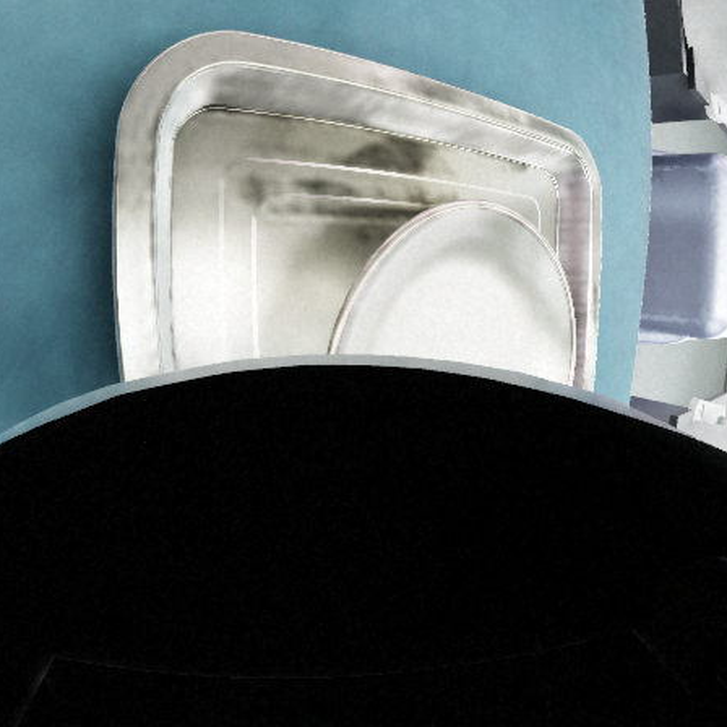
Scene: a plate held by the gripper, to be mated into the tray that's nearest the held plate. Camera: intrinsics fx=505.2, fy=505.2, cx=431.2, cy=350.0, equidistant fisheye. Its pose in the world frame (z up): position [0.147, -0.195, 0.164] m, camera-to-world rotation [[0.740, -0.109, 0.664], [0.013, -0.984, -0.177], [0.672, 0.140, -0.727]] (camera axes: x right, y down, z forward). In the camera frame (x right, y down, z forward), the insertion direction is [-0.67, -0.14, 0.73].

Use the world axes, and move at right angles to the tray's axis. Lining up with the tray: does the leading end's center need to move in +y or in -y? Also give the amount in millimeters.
27.4 mm +y

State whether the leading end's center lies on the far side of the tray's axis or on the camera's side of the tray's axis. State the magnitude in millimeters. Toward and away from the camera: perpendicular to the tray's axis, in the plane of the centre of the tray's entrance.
5.7 mm to the far side

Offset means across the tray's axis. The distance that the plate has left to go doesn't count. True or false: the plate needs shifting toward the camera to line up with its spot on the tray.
True

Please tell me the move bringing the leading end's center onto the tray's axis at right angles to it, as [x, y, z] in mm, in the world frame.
[0.3, 27.4, 0.0]

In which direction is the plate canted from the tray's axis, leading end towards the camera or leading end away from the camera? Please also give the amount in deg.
1° away

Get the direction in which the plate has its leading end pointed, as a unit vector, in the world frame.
[0.01, 0.01, -1.00]

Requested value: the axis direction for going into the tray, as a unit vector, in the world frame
[0.00, 0.00, -1.00]

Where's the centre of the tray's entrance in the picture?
(448, 304)

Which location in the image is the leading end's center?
(454, 374)

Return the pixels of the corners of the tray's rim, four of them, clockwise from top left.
(166, 54), (592, 158), (581, 430), (193, 572)

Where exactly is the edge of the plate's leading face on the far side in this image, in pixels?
(524, 381)

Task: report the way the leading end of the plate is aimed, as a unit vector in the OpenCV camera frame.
[-0.66, -0.15, 0.73]

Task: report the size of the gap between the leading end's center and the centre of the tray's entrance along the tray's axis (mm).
4.2

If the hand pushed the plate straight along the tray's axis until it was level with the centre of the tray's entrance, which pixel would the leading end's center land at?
(447, 372)

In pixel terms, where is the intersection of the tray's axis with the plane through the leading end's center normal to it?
(456, 305)
